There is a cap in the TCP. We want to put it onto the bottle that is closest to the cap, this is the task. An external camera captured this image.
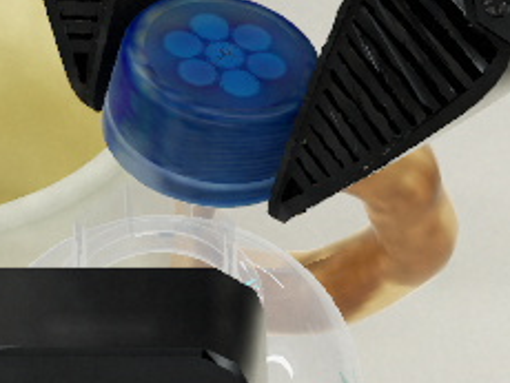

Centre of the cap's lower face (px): (203, 139)
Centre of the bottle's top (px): (152, 248)
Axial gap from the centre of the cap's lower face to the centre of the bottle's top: 13.0 mm
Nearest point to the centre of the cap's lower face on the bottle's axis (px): (148, 196)
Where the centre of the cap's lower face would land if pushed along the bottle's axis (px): (207, 190)
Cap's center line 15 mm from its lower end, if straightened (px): (200, 78)

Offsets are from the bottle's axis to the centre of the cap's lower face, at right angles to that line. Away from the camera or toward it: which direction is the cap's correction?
Toward the camera.

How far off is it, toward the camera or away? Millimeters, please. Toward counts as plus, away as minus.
-9.8 mm

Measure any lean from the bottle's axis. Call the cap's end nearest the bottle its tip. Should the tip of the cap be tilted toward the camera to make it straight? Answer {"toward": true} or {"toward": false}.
{"toward": false}

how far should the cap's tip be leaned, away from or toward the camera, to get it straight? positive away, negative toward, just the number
+12°
